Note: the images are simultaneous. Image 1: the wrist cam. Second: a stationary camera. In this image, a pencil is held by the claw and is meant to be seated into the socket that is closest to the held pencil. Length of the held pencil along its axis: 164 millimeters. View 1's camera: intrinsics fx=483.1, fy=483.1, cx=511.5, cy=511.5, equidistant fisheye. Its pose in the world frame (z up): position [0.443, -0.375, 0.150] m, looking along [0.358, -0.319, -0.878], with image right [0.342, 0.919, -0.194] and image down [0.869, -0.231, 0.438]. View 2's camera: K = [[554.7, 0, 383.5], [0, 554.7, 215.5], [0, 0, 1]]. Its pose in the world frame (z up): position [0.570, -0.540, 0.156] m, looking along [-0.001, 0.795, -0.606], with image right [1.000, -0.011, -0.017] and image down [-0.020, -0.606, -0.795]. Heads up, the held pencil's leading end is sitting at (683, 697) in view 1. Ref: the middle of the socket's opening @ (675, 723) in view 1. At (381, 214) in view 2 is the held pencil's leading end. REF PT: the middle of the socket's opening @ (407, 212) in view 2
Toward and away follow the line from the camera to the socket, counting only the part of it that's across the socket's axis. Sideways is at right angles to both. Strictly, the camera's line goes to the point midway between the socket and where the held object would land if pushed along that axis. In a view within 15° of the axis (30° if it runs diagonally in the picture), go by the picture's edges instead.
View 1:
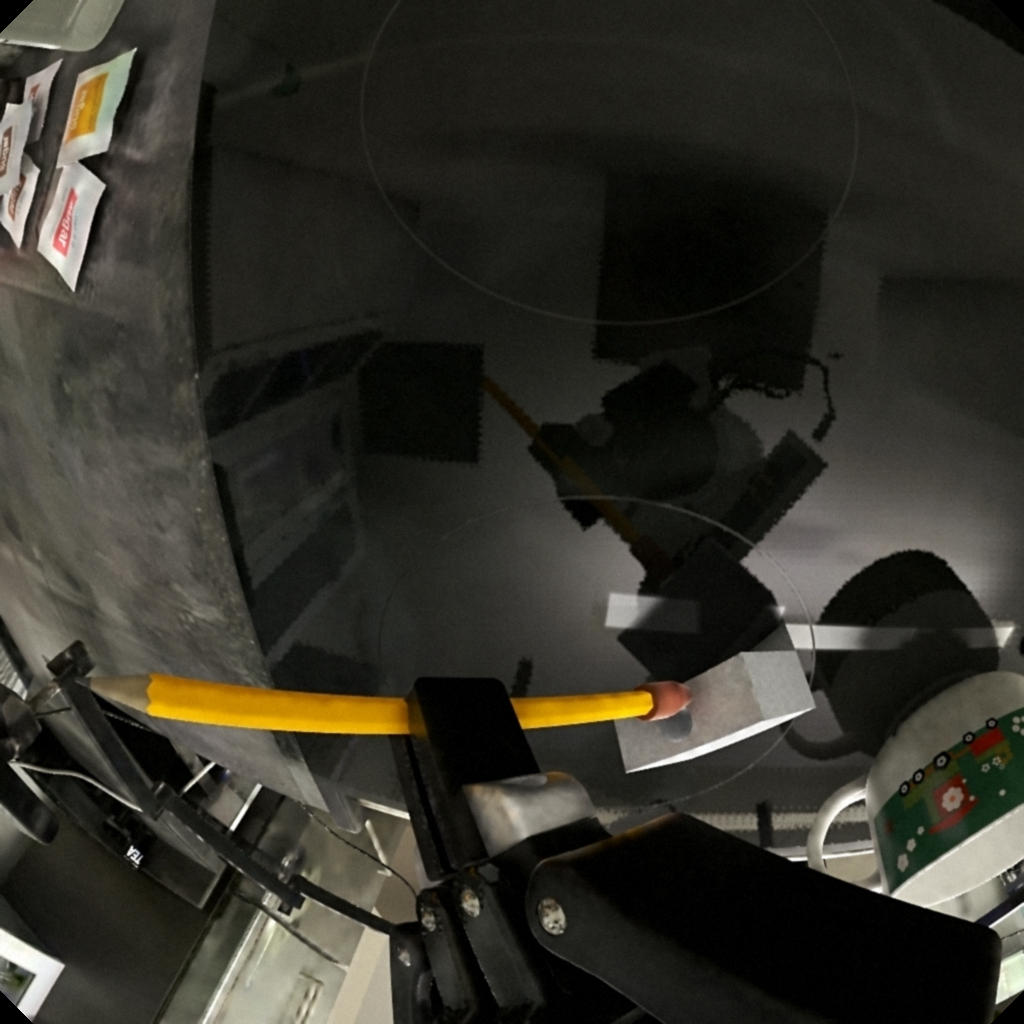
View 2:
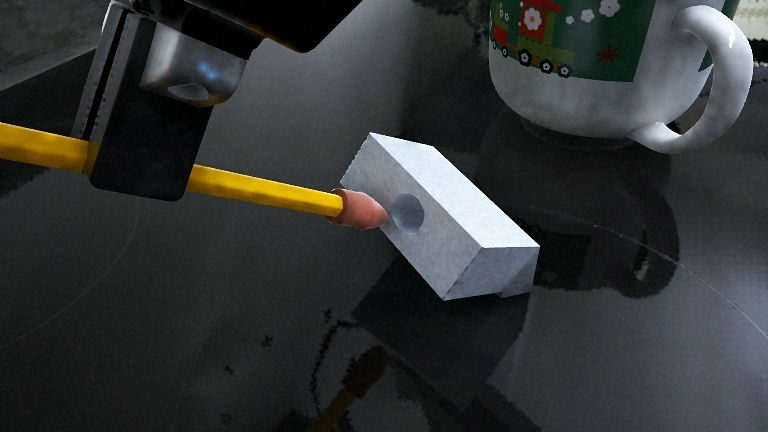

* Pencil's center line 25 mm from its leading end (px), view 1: (638, 703)
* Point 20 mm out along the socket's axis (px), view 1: (635, 729)
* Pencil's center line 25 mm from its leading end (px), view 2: (329, 204)
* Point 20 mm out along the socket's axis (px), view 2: (368, 210)
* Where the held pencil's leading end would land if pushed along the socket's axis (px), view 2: (383, 214)
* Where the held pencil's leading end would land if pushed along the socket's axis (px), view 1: (686, 696)
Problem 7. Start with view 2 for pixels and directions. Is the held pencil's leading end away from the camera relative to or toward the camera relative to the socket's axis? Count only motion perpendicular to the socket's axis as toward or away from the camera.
Away
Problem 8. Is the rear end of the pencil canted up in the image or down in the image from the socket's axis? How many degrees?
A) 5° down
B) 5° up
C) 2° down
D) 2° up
B
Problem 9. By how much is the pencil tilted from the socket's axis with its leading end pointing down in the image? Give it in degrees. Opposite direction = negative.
5
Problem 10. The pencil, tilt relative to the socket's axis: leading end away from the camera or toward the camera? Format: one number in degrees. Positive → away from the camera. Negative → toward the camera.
-2
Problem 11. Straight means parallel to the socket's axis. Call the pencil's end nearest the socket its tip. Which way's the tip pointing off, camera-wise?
Toward the camera.
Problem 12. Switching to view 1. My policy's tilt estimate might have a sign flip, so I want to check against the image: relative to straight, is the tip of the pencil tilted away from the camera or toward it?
The tip is tilted away from the camera.
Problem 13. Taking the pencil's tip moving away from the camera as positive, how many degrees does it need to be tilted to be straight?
-5°
